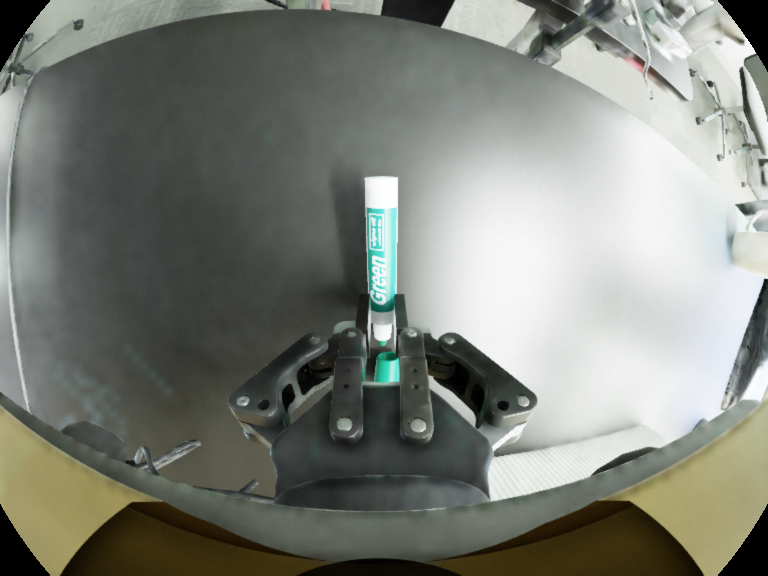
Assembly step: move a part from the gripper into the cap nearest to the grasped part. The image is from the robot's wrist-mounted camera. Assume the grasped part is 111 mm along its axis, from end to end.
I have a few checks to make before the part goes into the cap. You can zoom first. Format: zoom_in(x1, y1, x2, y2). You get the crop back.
zoom_in(320, 270, 430, 380)
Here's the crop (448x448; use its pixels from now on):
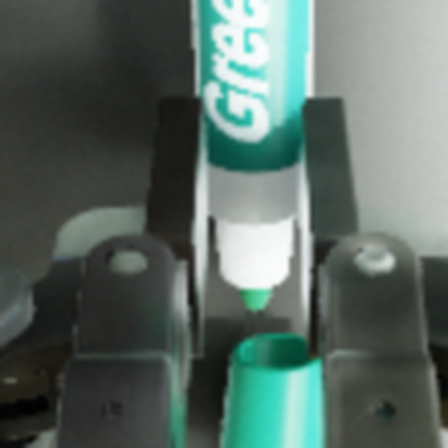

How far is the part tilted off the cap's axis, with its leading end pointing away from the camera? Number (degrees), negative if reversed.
11.8

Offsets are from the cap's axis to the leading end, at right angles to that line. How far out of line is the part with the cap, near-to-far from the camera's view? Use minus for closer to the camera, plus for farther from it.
-3.5 mm

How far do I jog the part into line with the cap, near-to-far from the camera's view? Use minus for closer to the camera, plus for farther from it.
+3.5 mm

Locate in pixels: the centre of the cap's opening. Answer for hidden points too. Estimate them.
[278, 352]

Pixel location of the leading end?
[255, 305]

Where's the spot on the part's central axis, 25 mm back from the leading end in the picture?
[253, 177]

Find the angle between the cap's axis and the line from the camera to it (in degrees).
64.8

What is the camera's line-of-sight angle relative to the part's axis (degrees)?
55.1

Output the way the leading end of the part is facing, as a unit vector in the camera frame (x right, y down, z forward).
[0.01, 0.91, 0.41]

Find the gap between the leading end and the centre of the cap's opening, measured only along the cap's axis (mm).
10.4

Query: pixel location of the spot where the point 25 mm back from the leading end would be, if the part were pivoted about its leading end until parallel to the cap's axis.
[255, 165]

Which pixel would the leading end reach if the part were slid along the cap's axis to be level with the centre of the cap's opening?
[255, 360]
